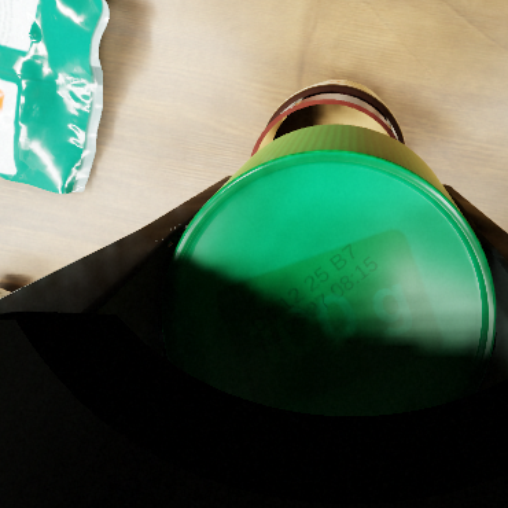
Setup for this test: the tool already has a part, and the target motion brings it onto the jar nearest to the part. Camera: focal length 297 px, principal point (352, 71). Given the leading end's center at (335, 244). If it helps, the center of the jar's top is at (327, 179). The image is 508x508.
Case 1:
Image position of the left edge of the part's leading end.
(215, 225)
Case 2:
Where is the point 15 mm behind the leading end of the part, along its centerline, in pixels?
(332, 284)
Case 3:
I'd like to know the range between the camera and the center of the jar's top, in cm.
11.7 cm
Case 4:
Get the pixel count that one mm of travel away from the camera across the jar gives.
2.7
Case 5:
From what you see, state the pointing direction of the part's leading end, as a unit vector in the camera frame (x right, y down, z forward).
[0.00, -0.03, 1.00]
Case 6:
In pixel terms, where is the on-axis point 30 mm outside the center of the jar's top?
(317, 222)
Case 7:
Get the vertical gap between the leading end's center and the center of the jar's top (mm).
26.5
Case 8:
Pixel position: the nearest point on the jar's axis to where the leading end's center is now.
(319, 215)
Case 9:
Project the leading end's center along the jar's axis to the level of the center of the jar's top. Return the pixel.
(340, 201)
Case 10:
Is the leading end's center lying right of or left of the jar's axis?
Right
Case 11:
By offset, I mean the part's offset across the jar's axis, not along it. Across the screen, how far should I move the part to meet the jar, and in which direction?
5.9 mm to the left
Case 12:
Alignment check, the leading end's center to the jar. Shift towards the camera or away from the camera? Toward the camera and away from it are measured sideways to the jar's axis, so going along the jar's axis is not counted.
Towards
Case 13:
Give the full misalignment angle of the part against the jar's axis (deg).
1
